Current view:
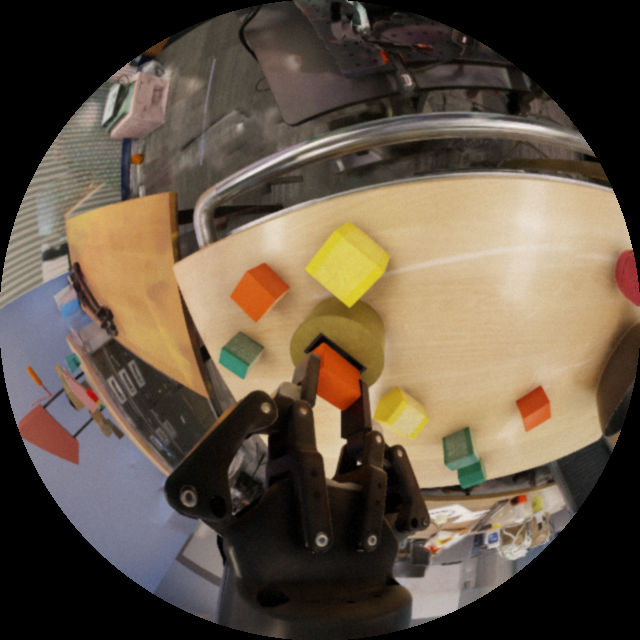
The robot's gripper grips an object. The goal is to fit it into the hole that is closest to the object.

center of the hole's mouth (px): x=335, y=360
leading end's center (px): x=333, y=363
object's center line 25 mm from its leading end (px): x=332, y=389
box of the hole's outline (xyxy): [306, 335, 364, 381]
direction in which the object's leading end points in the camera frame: [0.06, -0.50, 0.86]
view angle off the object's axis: 42°
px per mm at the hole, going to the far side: 1.1

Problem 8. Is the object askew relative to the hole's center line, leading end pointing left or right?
left

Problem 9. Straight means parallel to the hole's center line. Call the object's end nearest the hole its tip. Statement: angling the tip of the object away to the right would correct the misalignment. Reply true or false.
true

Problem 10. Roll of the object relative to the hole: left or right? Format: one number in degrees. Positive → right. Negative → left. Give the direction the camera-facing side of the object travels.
9

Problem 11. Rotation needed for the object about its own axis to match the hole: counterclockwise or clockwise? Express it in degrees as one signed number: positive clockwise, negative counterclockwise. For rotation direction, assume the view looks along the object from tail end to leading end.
-9

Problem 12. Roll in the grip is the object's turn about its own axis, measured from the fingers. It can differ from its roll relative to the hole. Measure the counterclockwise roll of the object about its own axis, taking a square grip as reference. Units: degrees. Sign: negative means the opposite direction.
-9
